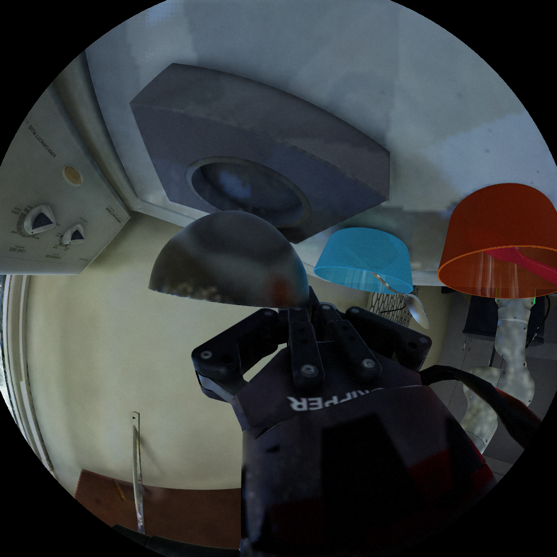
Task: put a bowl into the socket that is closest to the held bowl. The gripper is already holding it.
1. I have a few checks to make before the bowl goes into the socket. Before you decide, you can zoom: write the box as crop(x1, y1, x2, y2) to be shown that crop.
crop(150, 120, 370, 340)
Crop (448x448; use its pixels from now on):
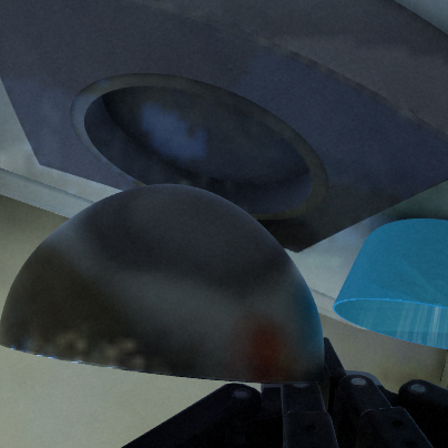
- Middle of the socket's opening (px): (194, 161)
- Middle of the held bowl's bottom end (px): (183, 200)
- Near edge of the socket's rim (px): (218, 99)
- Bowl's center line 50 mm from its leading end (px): (163, 326)
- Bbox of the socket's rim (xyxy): [84, 85, 311, 213]
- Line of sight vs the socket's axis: 65°
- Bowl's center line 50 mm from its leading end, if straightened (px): (142, 322)
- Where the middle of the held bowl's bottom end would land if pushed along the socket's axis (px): (187, 190)
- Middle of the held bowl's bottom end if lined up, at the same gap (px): (190, 173)
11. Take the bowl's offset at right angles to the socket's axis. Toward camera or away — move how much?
27.3 mm toward the camera.
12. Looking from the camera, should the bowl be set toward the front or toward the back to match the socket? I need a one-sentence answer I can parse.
It should be set toward the front.
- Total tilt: 9°
